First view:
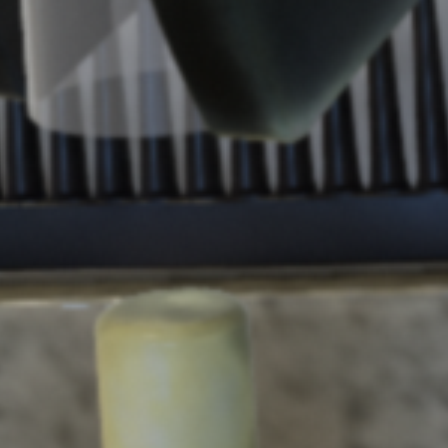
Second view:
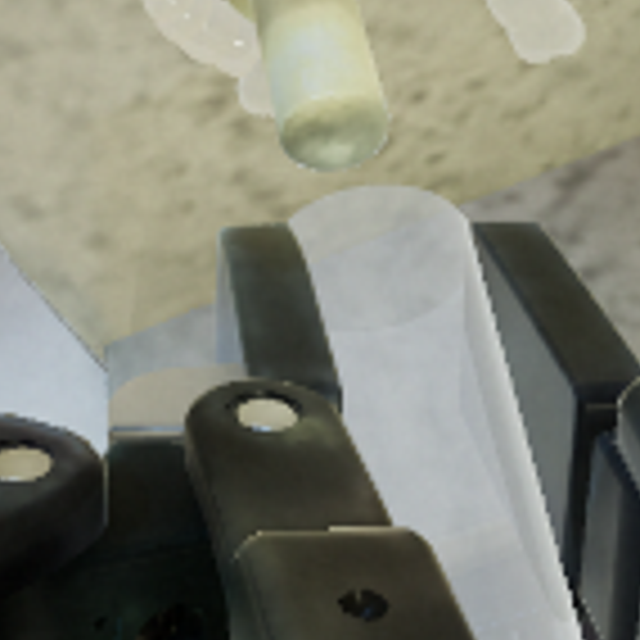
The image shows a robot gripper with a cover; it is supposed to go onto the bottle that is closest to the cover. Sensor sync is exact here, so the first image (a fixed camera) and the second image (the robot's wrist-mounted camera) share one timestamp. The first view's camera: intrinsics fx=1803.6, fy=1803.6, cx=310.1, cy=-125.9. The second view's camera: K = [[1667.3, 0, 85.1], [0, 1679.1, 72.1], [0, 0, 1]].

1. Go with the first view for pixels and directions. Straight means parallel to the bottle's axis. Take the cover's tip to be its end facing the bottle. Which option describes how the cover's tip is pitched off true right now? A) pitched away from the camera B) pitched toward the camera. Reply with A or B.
A
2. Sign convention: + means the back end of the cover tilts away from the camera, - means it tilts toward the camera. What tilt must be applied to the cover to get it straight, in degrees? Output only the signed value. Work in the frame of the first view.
+2.9
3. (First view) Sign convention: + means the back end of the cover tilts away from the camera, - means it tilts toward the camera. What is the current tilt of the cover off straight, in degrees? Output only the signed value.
-2.9
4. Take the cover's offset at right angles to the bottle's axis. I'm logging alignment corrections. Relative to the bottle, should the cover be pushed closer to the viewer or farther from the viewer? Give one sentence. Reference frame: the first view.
It should be pushed closer to the viewer.
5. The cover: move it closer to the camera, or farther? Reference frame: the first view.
Closer
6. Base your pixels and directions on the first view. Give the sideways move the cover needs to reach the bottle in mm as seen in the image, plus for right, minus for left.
-0.7 mm
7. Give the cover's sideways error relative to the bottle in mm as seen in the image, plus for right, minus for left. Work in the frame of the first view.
+0.7 mm
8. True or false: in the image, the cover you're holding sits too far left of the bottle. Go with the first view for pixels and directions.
False
